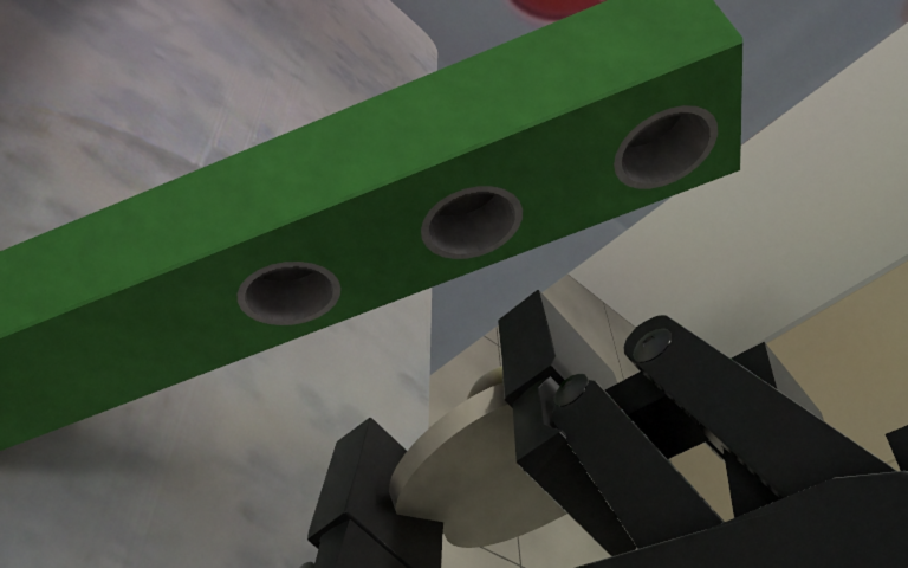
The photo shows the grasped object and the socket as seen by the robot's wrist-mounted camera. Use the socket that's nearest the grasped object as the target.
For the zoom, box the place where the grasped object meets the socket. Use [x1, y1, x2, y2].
[270, 60, 670, 460]
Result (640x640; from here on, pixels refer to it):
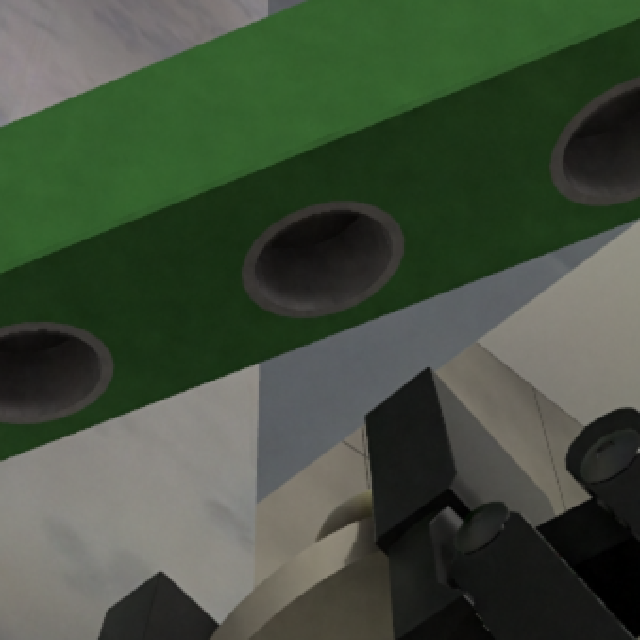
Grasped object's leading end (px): (362, 509)
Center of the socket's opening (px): (323, 262)
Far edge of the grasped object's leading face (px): (370, 533)
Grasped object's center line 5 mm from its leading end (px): (383, 551)
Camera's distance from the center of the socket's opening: 12.6 cm
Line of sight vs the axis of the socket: 50°
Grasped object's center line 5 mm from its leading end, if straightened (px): (376, 553)
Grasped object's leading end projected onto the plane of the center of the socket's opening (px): (304, 315)
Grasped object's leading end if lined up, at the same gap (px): (388, 459)

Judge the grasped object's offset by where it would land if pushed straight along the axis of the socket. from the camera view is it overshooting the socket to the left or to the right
to the left

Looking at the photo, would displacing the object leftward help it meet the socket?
No

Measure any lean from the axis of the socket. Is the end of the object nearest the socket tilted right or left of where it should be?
left

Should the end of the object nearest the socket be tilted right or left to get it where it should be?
right

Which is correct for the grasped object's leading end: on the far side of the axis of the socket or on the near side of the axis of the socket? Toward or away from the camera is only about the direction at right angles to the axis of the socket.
Far side

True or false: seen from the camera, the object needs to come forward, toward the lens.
True
